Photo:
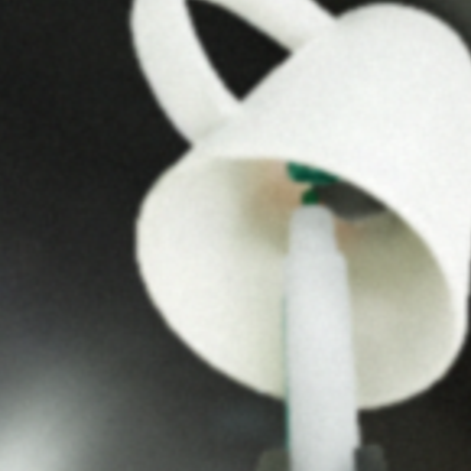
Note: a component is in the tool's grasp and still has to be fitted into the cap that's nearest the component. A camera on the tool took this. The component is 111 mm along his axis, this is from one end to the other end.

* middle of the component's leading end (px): [309, 190]
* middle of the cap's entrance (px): [316, 177]
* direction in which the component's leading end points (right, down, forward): [-0.03, -0.95, 0.31]
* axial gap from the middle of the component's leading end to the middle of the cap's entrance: 2.8 mm
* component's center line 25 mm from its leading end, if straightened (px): [306, 279]
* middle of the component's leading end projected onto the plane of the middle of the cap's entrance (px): [310, 181]
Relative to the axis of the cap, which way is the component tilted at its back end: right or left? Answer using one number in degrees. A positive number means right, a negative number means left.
+4
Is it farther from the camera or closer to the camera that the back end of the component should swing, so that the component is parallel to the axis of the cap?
farther
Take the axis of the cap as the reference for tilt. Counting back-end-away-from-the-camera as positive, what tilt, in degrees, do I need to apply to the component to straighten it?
15 degrees
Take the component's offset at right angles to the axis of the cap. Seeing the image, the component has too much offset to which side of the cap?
The left
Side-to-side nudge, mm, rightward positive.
1.8 mm
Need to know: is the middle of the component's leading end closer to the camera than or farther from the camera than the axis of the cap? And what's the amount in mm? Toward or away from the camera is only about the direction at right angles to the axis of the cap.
Unclear from this view: somewhere between 4.0 mm closer and 11.0 mm farther. I'd look again from closer, or from another side.
